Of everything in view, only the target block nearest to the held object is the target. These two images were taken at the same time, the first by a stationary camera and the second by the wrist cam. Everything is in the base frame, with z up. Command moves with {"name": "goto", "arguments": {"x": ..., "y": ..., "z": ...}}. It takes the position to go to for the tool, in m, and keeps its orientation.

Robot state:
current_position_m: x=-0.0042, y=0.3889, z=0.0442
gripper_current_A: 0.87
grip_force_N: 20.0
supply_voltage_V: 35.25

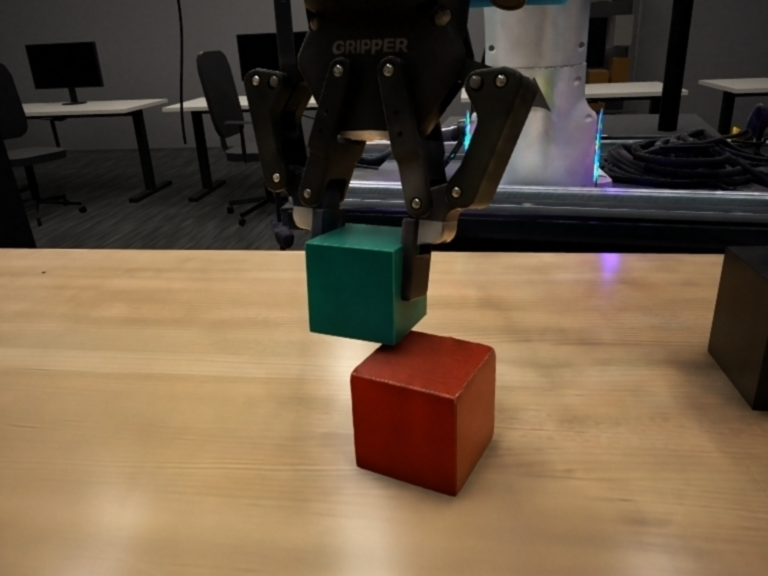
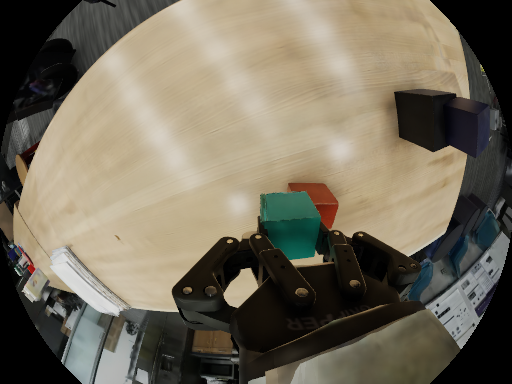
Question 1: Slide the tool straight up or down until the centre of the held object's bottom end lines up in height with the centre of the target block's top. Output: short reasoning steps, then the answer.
Now at x=-0.0042, y=0.3889, z=0.0442
Move by x=0.0000, y=0.0000, z=-0.0031
x: -0.0042 + 0.0000 = -0.0042
y: 0.3889 + 0.0000 = 0.3889
z: 0.0442 - 0.0031 = 0.0411
=> {"name": "goto", "arguments": {"x": -0.0042, "y": 0.3889, "z": 0.0411}}
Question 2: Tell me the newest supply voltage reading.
35.25 V
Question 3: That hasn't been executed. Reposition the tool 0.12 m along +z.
{"name": "goto", "arguments": {"x": -0.0042, "y": 0.3889, "z": 0.1642}}
